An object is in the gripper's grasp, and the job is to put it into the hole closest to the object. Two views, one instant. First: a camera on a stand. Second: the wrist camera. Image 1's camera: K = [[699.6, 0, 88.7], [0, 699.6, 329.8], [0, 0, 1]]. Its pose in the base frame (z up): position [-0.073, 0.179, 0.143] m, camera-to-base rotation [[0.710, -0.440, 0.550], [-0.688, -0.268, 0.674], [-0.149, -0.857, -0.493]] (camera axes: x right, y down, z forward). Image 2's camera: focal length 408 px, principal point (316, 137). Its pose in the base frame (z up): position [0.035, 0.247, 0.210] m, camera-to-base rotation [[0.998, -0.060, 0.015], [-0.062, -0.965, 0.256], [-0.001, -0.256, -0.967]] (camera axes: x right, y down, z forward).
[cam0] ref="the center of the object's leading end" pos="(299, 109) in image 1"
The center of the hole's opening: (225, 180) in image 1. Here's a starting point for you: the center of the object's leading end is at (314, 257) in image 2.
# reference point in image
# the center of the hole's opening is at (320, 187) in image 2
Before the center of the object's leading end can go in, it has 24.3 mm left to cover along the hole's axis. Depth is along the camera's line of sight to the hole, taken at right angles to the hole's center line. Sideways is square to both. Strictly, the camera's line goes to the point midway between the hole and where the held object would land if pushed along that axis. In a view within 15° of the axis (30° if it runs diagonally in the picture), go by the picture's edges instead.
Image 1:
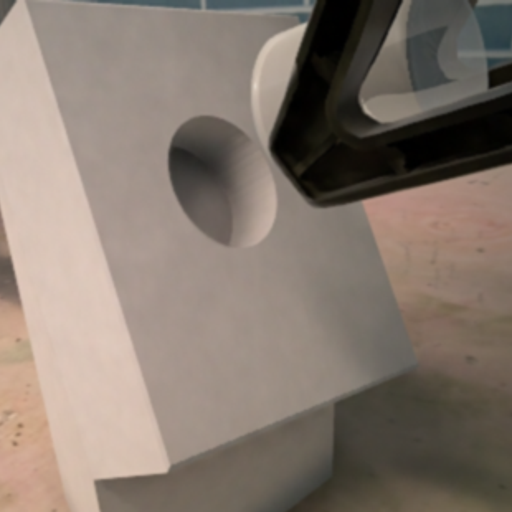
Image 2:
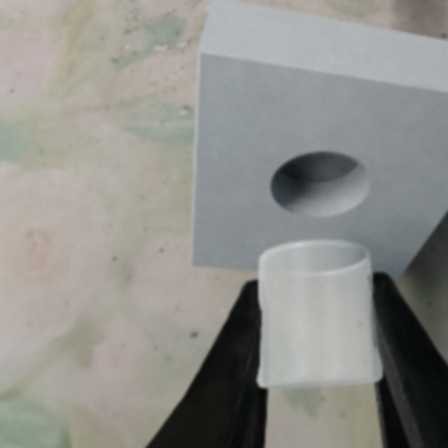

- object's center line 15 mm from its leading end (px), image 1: (381, 83)
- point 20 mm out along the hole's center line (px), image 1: (299, 135)
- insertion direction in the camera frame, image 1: [-0.51, 0.23, 0.83]
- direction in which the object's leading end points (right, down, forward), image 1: [-0.60, 0.01, 0.80]
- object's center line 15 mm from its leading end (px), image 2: (317, 327)
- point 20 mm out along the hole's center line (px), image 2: (325, 249)
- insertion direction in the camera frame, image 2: [-0.05, -0.68, 0.73]
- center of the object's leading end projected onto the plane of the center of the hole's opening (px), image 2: (310, 179)
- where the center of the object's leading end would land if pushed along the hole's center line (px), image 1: (207, 169)
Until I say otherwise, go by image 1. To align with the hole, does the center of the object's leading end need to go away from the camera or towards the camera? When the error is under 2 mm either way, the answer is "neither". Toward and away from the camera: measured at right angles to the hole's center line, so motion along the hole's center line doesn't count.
away
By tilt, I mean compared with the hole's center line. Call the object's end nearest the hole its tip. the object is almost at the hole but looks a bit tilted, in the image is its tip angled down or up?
its tip is angled up.
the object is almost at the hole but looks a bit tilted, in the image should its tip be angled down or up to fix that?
its tip should be angled down.
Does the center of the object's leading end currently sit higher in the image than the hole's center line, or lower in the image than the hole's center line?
higher
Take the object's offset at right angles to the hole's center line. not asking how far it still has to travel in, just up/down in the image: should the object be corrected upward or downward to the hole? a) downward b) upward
a
